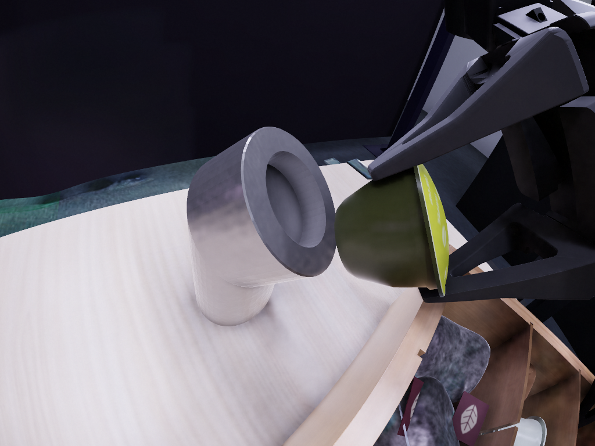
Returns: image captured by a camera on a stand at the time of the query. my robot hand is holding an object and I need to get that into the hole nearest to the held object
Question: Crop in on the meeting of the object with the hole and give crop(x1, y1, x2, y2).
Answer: crop(220, 70, 530, 380)
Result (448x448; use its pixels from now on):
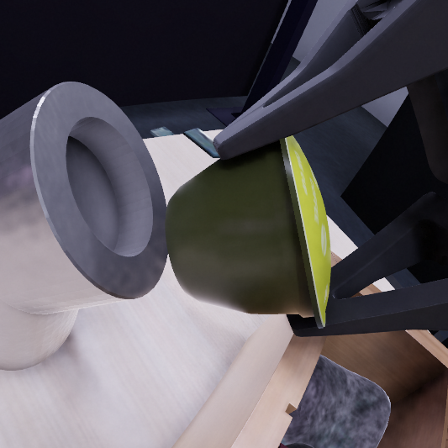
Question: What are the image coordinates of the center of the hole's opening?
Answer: x=115, y=184
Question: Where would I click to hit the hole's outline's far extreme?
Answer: x=146, y=180
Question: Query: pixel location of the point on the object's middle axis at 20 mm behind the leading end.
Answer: x=254, y=232
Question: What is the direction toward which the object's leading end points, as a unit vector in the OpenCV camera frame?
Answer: [-0.83, 0.20, 0.51]
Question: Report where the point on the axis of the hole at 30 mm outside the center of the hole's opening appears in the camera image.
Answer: x=203, y=151
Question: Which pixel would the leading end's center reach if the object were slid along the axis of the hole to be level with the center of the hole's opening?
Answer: x=131, y=259
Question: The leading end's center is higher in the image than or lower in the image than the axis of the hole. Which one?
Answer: lower
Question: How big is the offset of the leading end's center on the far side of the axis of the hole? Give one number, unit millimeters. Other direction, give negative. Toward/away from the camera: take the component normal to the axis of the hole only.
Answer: -4.2
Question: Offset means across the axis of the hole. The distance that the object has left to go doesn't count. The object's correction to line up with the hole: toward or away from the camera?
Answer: Away
